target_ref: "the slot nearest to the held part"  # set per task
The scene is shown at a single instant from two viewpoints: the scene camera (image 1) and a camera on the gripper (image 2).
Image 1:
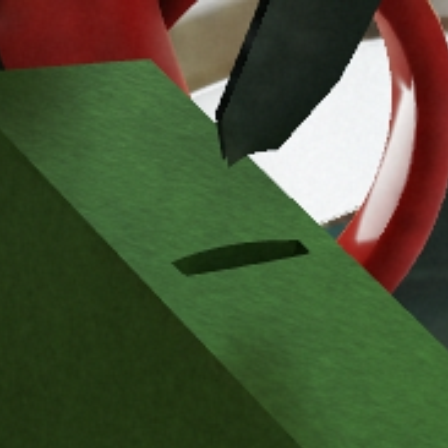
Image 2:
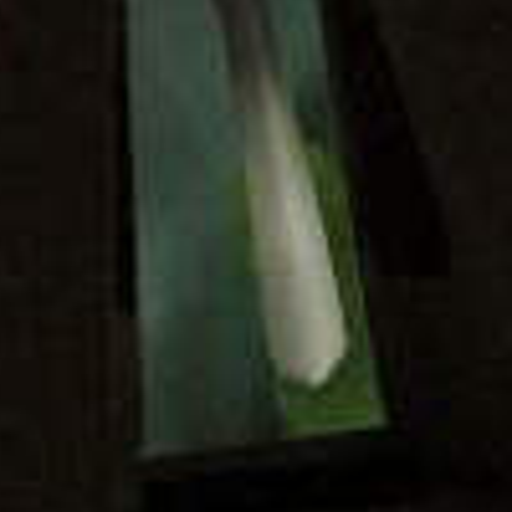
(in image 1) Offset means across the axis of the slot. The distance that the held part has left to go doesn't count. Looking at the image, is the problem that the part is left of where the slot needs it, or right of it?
It's left of it.

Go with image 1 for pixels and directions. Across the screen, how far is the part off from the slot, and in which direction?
2.5 mm to the left

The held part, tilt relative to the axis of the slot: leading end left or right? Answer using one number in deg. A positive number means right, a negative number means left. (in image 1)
-4

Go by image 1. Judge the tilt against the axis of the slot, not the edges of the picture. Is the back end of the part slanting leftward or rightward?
It slants rightward.

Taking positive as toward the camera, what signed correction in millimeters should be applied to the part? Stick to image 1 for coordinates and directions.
+7.3 mm

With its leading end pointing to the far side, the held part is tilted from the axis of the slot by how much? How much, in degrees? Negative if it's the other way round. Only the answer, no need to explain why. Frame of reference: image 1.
19

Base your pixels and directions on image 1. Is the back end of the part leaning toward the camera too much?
Yes
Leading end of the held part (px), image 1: [248, 153]
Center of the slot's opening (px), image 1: [240, 254]
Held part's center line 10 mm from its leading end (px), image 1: [281, 85]
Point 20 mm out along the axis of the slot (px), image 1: [307, 72]
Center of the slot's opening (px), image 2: [327, 345]
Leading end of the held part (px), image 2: [315, 381]
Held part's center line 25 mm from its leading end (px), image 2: [304, 326]
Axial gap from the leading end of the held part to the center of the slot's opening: 6.3 mm
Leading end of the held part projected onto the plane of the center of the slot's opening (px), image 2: [321, 384]
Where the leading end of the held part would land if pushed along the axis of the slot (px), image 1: [229, 207]

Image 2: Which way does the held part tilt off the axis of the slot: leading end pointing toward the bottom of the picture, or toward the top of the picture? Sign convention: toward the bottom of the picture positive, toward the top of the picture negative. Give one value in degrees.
18

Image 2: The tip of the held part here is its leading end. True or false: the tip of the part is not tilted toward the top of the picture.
True
